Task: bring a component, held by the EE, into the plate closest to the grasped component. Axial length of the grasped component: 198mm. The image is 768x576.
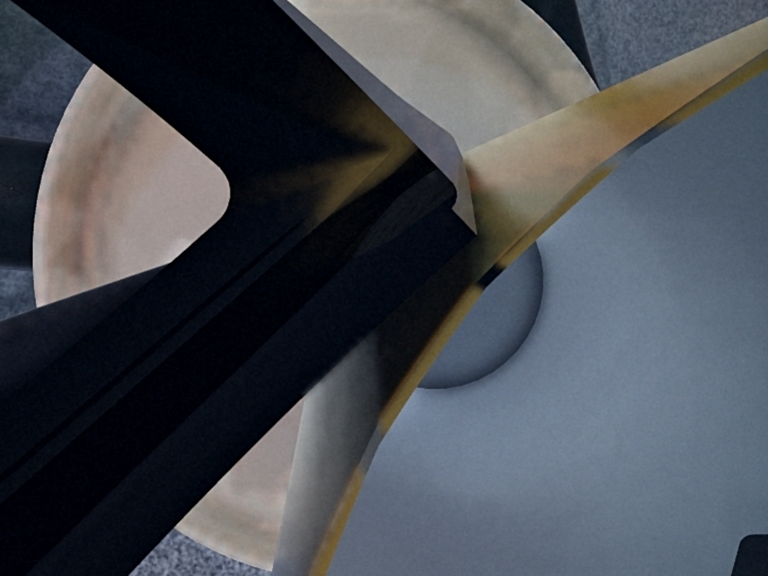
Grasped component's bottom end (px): (437, 284)
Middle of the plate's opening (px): (364, 257)
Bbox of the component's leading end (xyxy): [330, 175, 543, 388]
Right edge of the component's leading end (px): (543, 285)
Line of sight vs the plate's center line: 9.1 degrees
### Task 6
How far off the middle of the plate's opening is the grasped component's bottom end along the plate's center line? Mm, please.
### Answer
Can't tell exactly from nearly end-on: probably 0 to 20 mm. A look from the side would settle it.
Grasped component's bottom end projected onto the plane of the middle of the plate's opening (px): (426, 284)
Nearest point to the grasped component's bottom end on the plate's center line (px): (372, 255)
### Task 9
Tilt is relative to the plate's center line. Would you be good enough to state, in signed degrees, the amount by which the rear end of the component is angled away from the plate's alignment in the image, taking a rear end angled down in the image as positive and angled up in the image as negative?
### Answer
+7.3°
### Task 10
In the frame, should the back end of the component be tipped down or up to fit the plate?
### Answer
up
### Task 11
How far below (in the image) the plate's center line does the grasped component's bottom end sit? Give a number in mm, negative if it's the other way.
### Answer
8.6
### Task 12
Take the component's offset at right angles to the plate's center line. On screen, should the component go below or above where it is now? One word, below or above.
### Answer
above
